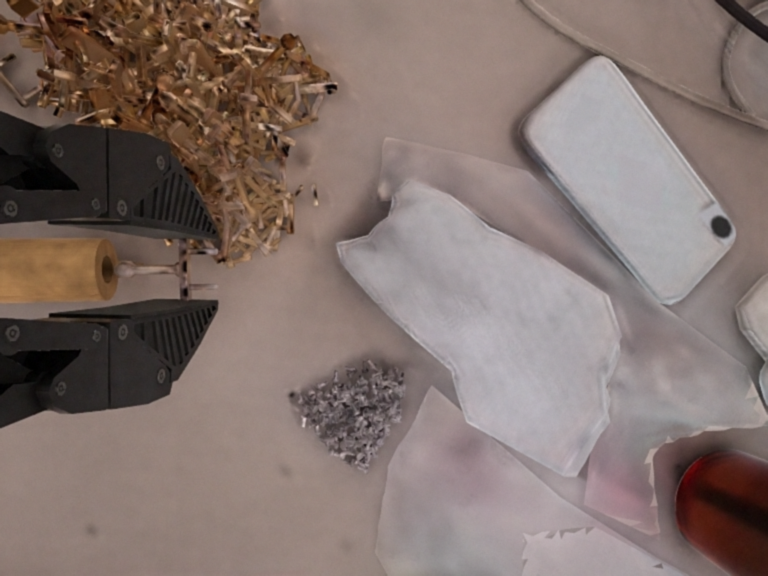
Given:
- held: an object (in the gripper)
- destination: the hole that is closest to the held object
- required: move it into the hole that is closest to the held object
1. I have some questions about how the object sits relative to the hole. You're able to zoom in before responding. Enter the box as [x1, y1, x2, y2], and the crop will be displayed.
[80, 210, 200, 330]
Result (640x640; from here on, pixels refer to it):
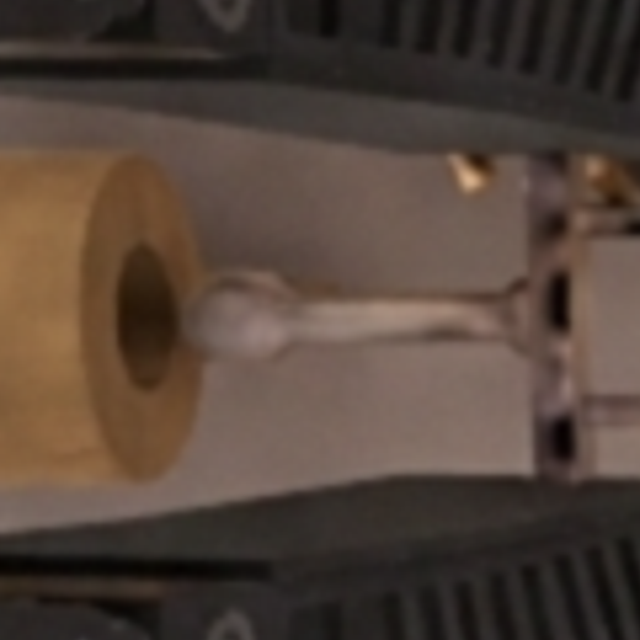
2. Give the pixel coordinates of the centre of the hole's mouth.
[145, 318]
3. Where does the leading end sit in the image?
[191, 319]
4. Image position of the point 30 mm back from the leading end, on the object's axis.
[602, 316]
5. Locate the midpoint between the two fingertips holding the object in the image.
[568, 316]
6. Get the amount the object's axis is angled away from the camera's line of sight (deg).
70.2°
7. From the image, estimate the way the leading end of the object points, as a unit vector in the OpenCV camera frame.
[-0.99, 0.02, -0.17]
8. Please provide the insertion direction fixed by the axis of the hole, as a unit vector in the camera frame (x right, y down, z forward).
[-0.98, 0.02, -0.19]
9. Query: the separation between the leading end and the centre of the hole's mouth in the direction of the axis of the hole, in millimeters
2.5 mm
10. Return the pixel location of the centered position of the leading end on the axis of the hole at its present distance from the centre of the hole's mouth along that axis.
[182, 317]
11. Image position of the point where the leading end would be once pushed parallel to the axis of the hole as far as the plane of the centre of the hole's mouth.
[155, 320]
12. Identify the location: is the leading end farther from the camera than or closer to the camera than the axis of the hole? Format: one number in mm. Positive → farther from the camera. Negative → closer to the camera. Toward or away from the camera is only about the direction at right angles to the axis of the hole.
1.9
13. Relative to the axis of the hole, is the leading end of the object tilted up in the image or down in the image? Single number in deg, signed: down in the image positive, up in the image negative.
-0.2
